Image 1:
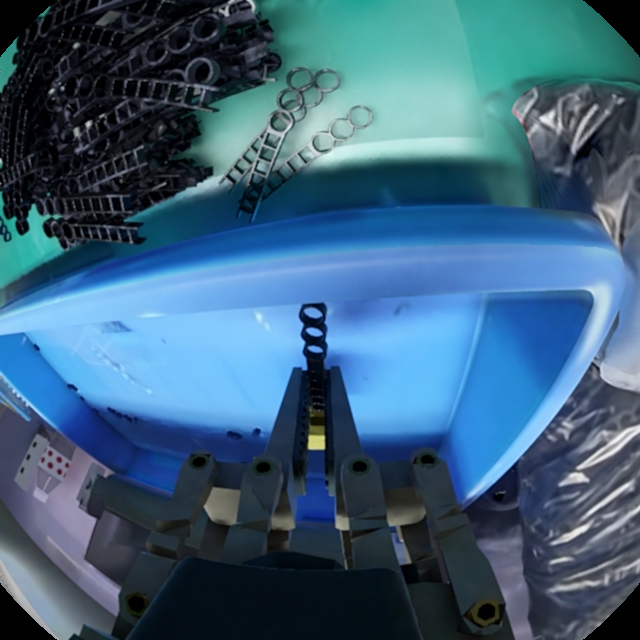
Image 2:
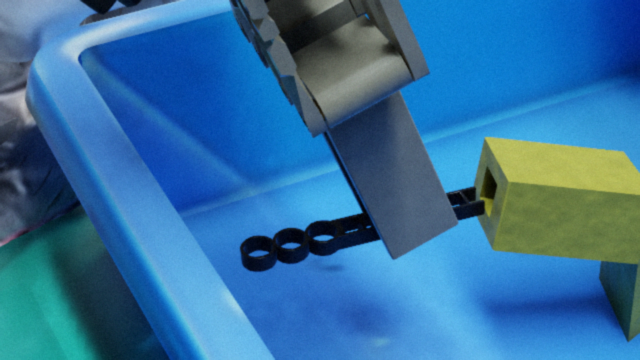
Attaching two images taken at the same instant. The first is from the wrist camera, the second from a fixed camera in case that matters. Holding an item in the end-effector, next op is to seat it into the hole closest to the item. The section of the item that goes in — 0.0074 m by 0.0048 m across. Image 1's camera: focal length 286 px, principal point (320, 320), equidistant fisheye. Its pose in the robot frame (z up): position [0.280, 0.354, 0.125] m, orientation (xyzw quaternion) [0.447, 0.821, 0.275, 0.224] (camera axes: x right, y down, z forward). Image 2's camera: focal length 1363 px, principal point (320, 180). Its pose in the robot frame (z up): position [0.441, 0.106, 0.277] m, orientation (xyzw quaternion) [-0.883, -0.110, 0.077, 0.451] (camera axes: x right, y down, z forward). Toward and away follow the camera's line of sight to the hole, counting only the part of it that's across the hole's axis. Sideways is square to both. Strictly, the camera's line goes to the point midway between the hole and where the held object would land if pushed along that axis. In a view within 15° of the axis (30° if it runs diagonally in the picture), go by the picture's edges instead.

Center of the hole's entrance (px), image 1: (322, 416)
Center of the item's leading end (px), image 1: (319, 411)
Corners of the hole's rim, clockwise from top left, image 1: (310, 407), (334, 407), (335, 426), (310, 425)
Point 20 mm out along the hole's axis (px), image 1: (329, 405)
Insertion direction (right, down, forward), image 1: [-0.15, 0.57, 0.81]
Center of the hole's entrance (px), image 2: (488, 191)
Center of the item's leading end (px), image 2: (479, 200)
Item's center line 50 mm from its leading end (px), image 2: (308, 241)
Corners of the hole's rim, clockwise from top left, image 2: (487, 165), (497, 184), (489, 218), (479, 197)
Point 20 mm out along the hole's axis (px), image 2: (419, 184)
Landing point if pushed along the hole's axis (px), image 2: (488, 201)
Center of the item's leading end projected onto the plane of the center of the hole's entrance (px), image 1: (318, 413)
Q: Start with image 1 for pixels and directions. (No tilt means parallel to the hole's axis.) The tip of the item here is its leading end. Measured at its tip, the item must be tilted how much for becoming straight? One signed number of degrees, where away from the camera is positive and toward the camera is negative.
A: +9°
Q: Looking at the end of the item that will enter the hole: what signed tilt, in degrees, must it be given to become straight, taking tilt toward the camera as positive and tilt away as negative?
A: -9°
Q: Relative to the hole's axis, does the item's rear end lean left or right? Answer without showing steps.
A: Left
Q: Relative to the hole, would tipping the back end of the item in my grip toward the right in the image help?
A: Yes
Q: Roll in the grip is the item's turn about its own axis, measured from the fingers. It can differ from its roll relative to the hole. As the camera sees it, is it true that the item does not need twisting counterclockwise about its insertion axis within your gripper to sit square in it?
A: No
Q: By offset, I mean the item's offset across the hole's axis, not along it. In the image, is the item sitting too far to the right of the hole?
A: No
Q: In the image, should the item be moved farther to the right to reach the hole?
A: Yes
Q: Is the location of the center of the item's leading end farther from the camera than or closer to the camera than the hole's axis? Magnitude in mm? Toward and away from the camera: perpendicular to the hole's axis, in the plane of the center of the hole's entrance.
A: Farther, 0.8 mm
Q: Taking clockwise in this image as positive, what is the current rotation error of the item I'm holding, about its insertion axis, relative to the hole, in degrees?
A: +11°
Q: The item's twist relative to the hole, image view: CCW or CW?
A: CW
